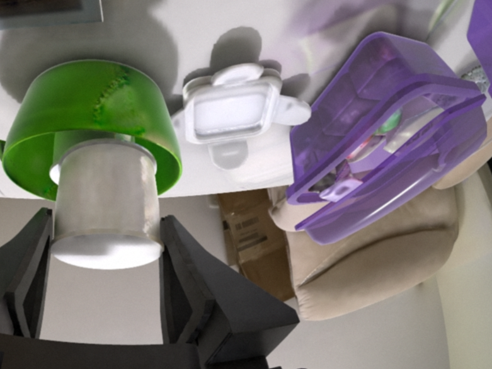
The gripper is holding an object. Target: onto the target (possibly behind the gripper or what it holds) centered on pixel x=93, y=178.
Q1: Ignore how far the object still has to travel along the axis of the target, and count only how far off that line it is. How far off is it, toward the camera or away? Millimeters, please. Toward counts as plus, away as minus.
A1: +21.9 mm
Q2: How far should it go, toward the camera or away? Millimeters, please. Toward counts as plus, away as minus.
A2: -21.9 mm
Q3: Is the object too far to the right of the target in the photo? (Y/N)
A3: Y
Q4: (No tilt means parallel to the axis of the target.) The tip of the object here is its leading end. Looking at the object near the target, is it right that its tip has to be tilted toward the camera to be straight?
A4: Yes
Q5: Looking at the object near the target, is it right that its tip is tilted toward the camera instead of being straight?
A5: No
